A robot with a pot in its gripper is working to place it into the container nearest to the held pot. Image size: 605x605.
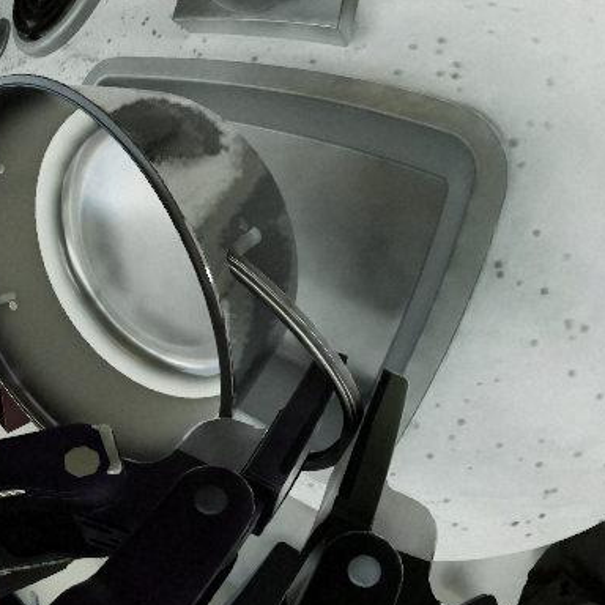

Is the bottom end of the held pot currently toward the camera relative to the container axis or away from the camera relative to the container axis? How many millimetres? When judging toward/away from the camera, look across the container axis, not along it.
Toward, 12.0 mm

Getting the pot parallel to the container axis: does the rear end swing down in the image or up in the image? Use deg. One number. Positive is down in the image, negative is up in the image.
-14.0

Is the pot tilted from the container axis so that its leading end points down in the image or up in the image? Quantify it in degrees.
Up, 14.0°

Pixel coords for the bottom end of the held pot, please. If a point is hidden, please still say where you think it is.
(159, 246)

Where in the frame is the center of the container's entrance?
(203, 239)

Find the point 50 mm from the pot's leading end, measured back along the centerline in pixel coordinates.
(58, 297)

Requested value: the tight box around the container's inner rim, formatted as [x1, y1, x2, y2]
[57, 76, 485, 472]

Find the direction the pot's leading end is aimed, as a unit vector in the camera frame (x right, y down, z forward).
[0.52, -0.40, 0.75]

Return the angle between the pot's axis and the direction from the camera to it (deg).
43.4°

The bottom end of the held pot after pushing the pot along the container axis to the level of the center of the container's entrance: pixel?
(223, 241)

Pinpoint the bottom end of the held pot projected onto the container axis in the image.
(136, 244)

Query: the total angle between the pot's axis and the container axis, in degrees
14.0°
